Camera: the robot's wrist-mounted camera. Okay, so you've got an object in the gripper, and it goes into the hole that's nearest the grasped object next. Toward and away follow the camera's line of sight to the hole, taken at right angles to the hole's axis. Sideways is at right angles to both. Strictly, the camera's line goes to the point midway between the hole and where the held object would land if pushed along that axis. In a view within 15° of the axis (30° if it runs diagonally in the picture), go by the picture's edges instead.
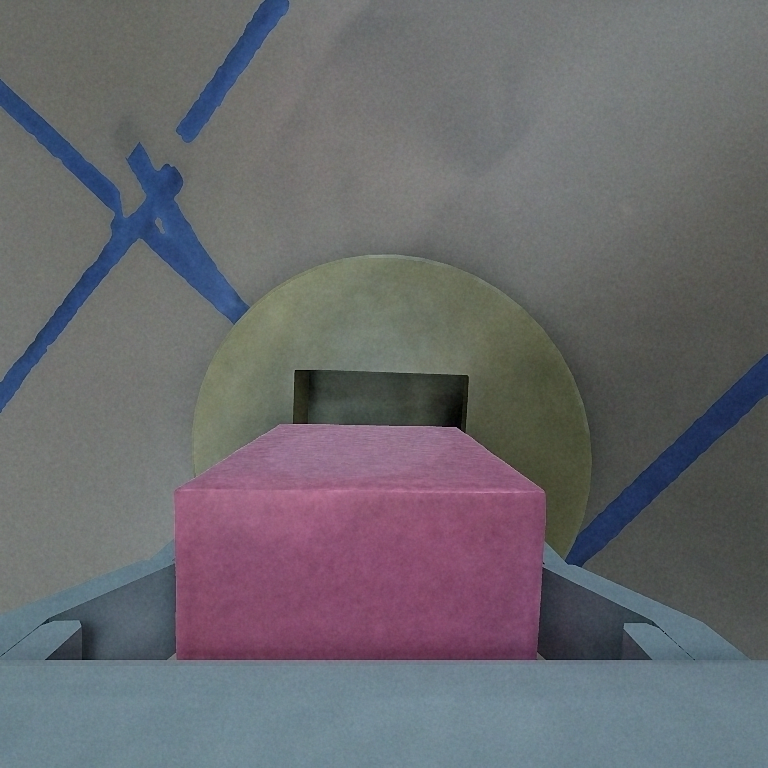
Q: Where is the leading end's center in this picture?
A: (365, 512)

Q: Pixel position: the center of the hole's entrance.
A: (375, 459)

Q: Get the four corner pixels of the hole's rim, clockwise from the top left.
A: (293, 368), (468, 375), (460, 554), (289, 536)

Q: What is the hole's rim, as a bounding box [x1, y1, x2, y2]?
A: [289, 368, 468, 554]

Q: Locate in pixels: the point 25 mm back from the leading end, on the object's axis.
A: (363, 554)

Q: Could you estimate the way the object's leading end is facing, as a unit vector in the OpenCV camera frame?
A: [-0.03, -0.05, 1.00]

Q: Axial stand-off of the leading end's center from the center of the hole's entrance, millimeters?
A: 7.2 mm

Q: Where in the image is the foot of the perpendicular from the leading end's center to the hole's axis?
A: (371, 465)

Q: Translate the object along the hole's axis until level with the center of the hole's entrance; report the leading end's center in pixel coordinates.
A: (369, 503)

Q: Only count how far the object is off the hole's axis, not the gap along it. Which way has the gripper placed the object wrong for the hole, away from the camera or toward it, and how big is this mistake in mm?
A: Away from the camera, 15.1 mm.

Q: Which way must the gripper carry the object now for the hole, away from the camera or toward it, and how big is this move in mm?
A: Toward the camera, 15.1 mm.

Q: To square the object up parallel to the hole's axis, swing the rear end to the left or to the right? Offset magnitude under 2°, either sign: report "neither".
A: left

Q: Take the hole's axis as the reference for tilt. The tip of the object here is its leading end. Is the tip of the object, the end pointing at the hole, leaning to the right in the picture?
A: No

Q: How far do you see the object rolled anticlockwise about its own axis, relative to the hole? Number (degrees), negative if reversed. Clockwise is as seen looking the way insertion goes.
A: 1

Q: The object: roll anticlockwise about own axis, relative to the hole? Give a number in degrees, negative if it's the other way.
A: 1
